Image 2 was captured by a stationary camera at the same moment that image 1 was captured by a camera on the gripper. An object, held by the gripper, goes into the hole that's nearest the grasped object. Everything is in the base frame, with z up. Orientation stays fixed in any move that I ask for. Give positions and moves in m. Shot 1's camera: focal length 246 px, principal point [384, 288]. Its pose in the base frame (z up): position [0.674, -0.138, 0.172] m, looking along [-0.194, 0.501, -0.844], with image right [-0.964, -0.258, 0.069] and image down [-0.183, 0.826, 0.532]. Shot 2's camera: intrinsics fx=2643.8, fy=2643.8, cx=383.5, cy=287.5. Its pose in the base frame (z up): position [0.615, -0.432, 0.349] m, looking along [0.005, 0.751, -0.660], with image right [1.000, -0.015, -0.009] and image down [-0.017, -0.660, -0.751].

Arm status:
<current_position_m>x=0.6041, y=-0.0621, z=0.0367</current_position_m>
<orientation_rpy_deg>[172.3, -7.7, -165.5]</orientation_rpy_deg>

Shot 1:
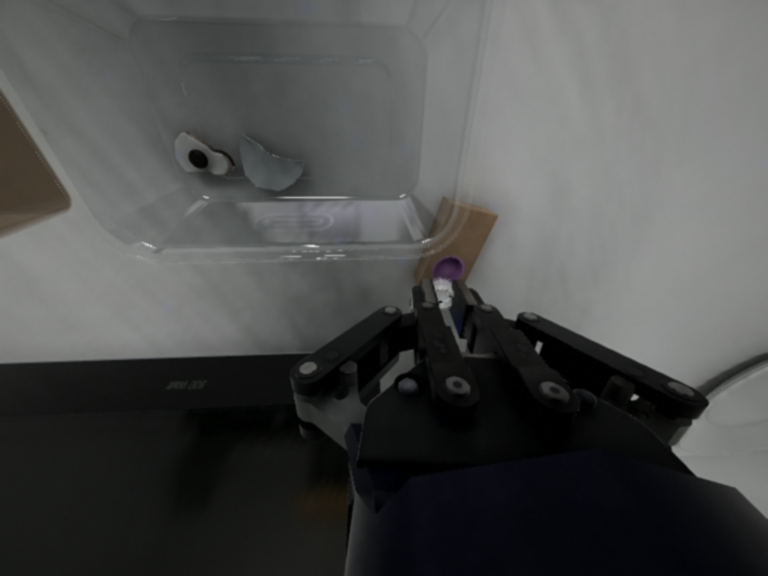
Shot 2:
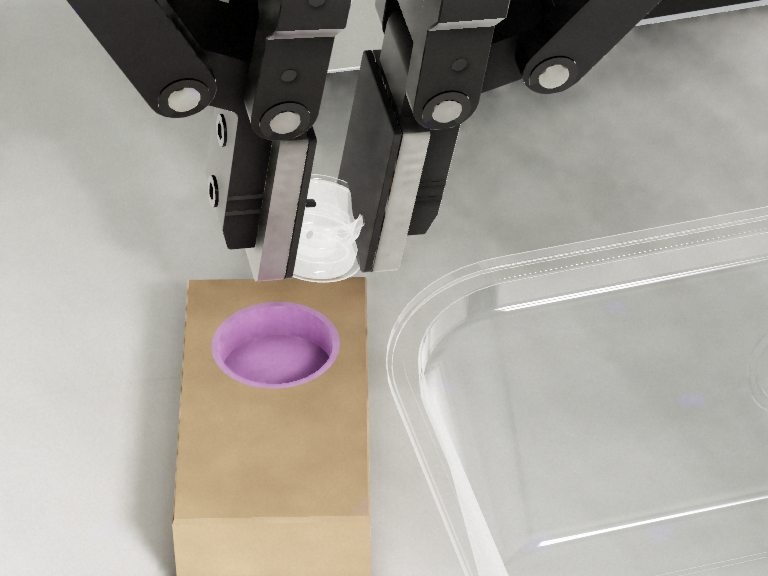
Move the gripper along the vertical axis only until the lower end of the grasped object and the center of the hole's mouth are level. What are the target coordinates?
x=0.6041, y=-0.0621, z=0.0211
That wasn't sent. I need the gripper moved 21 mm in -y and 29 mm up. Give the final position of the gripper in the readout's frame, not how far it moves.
x=0.6041, y=-0.0831, z=0.0657
